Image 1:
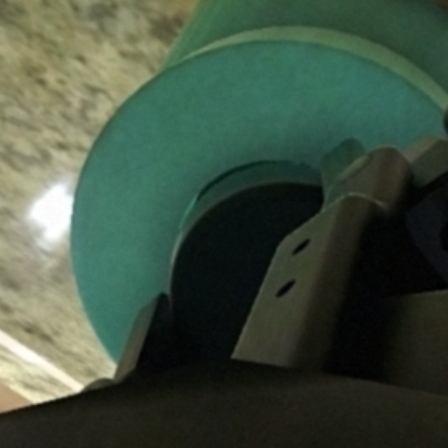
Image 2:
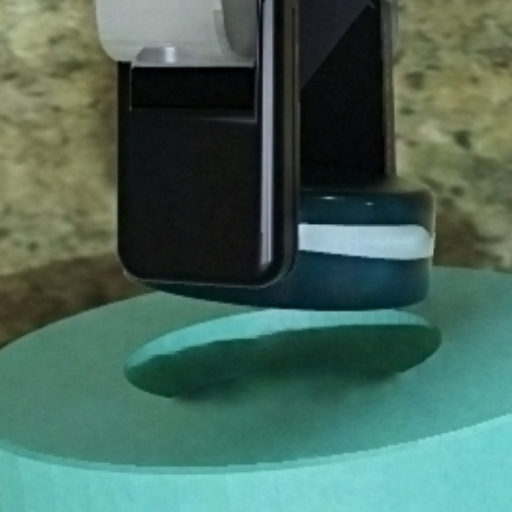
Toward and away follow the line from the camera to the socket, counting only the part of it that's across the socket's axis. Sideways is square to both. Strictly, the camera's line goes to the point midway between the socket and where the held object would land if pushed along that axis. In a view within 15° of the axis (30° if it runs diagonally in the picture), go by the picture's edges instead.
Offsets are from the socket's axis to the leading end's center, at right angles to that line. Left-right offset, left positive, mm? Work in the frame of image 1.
-1 mm
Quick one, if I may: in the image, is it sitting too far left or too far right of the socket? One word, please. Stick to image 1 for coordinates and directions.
right
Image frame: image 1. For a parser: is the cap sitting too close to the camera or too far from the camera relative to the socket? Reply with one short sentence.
It is too close to the camera.
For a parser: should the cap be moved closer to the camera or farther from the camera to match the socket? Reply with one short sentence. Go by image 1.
It should be moved farther from the camera.
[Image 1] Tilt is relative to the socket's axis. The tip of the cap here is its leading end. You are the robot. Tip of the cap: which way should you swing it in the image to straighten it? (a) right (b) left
a
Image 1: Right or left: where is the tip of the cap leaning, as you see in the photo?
left
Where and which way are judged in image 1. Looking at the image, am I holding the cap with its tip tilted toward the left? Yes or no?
Yes
